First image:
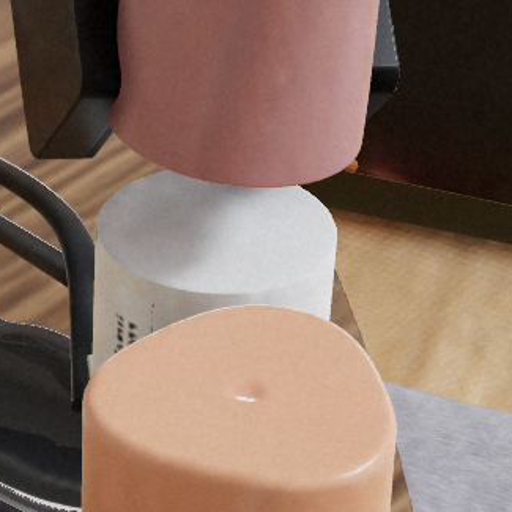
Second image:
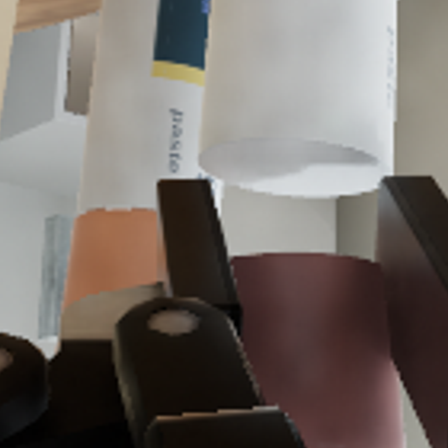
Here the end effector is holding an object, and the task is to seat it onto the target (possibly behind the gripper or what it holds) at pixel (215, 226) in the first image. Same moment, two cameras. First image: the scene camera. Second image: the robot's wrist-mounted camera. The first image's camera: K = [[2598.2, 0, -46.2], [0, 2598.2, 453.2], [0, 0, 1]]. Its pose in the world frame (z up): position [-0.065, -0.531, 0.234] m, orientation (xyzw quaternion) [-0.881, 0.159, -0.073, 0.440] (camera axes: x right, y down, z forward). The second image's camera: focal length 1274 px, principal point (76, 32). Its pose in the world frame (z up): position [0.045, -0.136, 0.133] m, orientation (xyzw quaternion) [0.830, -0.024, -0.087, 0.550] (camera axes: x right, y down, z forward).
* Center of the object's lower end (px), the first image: (233, 125)
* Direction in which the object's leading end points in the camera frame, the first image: [-0.08, 0.82, 0.57]
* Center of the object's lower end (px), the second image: (287, 275)
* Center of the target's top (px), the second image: (293, 169)
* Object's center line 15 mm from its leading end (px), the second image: (292, 388)
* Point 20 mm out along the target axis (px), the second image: (284, 313)
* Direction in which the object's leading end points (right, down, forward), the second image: [0.02, -0.92, 0.39]
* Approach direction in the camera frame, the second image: [0.12, -0.92, 0.38]
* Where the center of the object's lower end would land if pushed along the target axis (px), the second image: (293, 175)
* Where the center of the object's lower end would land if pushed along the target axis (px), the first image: (226, 238)
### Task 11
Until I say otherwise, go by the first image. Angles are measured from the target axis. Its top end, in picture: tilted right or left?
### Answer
right
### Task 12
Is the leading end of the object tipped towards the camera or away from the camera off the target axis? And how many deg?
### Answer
Towards, 3°
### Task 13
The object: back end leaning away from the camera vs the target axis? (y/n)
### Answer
Yes
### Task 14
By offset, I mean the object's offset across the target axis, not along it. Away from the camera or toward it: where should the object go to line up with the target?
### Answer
Away from it
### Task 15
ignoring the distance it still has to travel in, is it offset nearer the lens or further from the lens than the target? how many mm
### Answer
nearer the lens, 2.3 mm
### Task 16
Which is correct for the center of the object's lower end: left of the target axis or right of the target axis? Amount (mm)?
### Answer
Right, 1.2 mm
